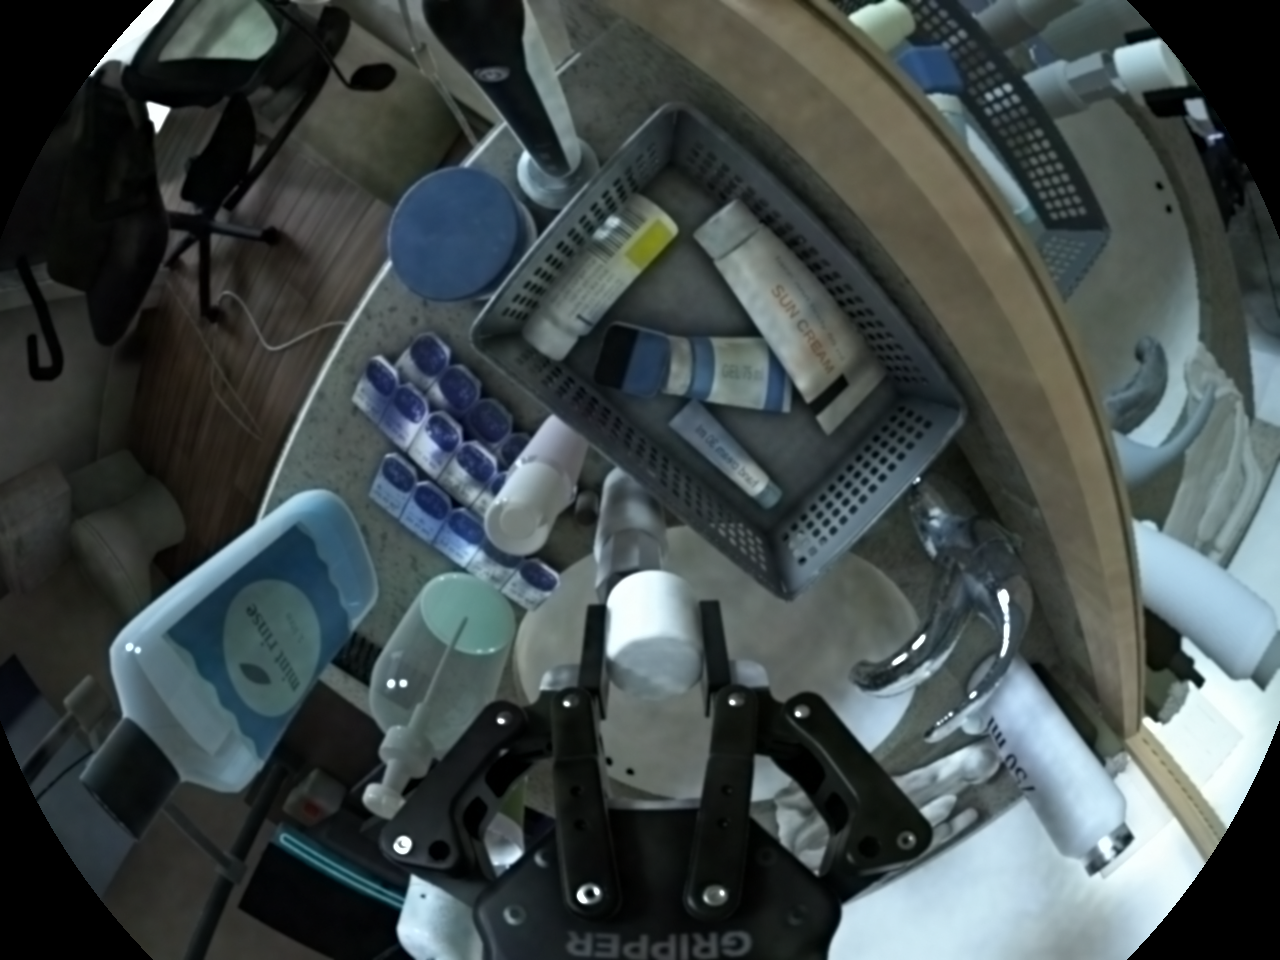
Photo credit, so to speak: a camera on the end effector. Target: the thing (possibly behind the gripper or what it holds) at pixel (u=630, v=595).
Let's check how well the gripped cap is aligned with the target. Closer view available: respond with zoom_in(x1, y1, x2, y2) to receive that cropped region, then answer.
zoom_in(560, 490, 760, 690)
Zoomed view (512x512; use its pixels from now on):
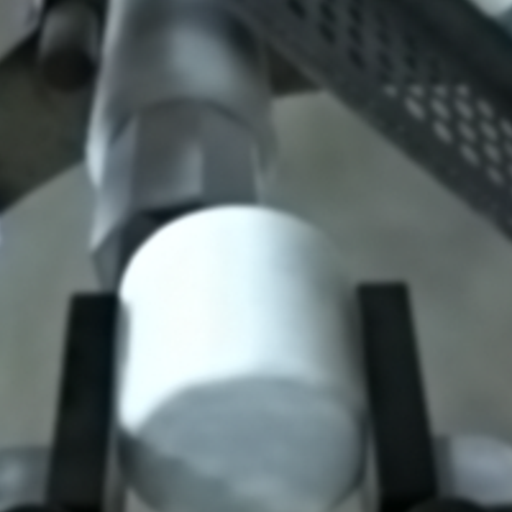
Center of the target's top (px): [181, 270]
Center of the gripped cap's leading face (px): [237, 295]
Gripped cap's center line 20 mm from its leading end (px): [241, 386]
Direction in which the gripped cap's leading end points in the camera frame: [0.00, -0.40, 0.92]
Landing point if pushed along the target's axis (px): [235, 252]
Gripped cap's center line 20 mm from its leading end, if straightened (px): [242, 381]
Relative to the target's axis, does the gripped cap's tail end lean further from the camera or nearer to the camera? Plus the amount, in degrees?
3° further
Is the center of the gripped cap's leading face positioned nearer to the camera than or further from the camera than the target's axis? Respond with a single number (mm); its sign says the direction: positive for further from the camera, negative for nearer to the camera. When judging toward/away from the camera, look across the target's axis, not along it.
-3.3
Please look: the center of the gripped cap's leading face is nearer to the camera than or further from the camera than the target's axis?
Nearer
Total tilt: 3°
